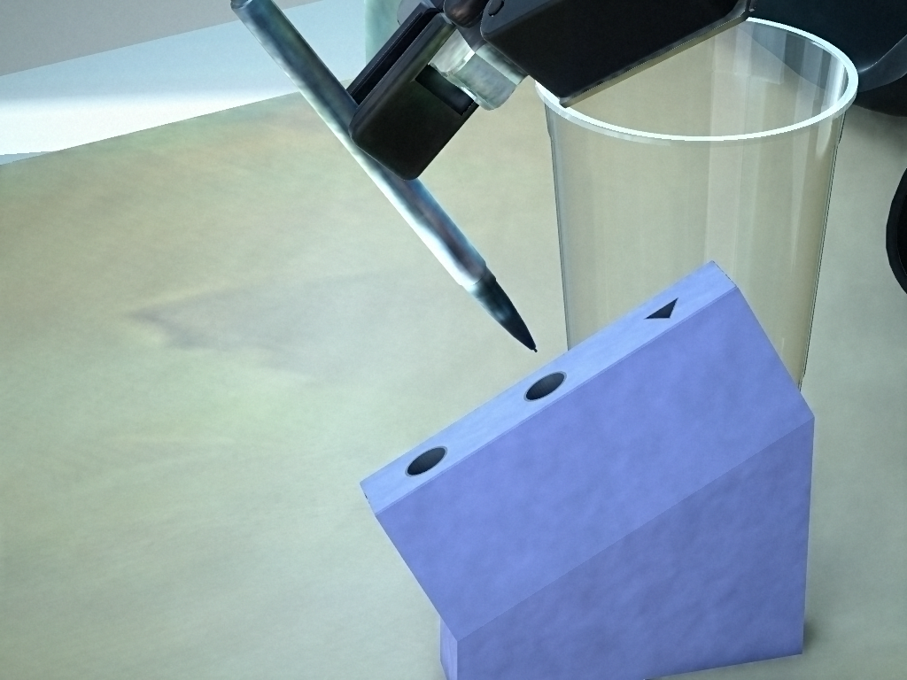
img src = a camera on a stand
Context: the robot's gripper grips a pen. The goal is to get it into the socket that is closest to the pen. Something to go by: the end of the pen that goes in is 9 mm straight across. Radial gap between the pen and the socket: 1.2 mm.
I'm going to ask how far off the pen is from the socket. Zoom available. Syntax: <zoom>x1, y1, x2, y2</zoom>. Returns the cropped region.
<zoom>440, 200, 680, 440</zoom>
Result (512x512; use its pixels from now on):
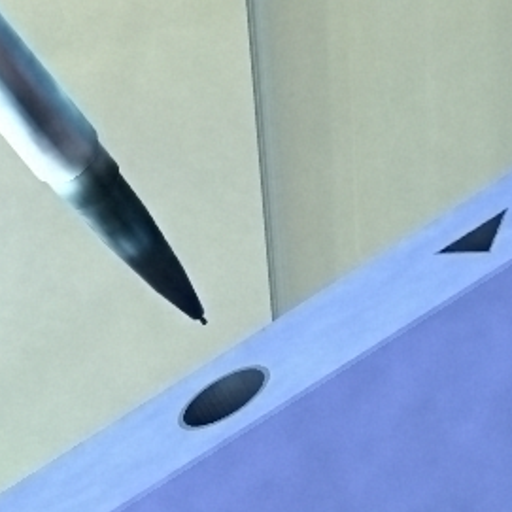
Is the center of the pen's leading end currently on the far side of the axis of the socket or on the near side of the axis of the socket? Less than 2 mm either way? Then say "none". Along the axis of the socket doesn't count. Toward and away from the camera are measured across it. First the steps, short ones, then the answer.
Leading end at [204, 322], socket at [223, 397]
Gap along the axis ≈ 10.5 mm
Pushed straight in, it lands at [248, 393]
Its miss has a component of 9.4 px to the near side
Scale that way ≈ 3.13 px/mm
Offset = 9.4 / 3.13 = 3.0 mm
Answer: near side
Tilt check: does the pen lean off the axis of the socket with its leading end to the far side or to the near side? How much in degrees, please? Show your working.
If it were straight, the pen would be seen about 69° from end-on
It's seen about 56° from end-on
Its tail end leans 69 - 56 = 13° to the near side, so its leading end points to the far side
Answer: far side, 13°
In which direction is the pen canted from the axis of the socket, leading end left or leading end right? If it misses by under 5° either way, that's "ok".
right
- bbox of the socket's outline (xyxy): [183, 368, 264, 426]
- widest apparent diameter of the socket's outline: 93 px
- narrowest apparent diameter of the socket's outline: 35 px
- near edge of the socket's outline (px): [233, 412]
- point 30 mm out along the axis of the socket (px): [98, 195]
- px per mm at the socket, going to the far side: 3.1
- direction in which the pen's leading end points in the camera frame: [0.54, 0.65, 0.54]
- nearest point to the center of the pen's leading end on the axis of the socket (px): [180, 327]
